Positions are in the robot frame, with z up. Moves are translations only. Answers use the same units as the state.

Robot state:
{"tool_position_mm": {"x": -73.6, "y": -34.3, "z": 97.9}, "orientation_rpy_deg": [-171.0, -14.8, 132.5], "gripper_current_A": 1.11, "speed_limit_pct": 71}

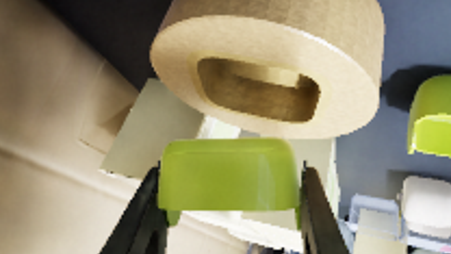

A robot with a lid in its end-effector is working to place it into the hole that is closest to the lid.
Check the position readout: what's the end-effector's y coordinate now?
-34.3 mm
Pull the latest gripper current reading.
1.11 A
